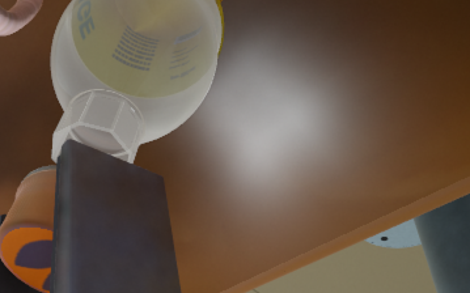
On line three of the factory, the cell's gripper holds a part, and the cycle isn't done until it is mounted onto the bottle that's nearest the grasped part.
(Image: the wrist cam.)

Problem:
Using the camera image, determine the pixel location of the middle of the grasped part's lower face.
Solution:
(74, 209)
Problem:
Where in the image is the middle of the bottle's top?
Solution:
(91, 156)
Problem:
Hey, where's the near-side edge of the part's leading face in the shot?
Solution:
(89, 171)
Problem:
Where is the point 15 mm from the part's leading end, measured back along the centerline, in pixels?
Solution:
(56, 249)
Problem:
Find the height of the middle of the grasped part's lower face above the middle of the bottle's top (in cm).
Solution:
2.5 cm
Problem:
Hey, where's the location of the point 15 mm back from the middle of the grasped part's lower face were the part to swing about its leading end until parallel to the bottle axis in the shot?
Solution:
(58, 250)
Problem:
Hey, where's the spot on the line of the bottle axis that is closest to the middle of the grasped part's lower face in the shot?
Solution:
(69, 212)
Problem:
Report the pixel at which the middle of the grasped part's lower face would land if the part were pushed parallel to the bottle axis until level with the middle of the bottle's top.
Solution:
(95, 154)
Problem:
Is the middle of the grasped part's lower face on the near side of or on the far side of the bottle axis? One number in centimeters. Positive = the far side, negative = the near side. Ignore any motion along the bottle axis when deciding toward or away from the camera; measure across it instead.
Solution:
-0.2
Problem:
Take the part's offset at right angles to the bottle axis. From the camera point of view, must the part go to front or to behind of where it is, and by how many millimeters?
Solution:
To behind, 2 mm
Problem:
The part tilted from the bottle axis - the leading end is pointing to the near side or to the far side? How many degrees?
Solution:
0°
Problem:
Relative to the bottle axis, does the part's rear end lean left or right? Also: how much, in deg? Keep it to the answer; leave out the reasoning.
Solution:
Left, 3°
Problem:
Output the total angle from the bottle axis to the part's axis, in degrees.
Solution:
3°
